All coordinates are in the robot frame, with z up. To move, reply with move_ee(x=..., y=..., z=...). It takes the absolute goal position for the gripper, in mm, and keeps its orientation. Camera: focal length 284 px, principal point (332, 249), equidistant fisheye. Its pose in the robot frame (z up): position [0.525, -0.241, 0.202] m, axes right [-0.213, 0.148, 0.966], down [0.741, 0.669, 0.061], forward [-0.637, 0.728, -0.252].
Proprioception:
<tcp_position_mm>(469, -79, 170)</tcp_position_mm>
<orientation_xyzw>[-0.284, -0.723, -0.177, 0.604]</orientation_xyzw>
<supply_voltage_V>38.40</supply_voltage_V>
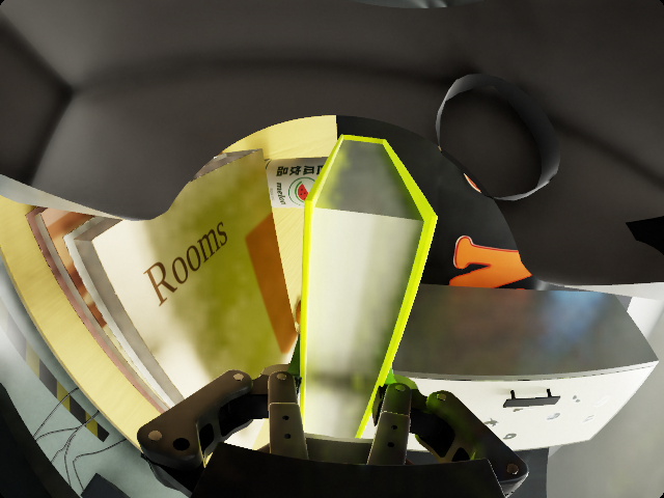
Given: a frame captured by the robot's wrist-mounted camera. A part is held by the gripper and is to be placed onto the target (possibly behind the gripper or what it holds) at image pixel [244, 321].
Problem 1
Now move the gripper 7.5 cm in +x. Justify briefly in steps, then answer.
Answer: Now at (469, -79, 170)
Move by (75, 0, 0)
x: 469 + 75 = 544
y: -79 + 0 = -79
z: 170 + 0 = 170
=> move_ee(x=544, y=-79, z=170)
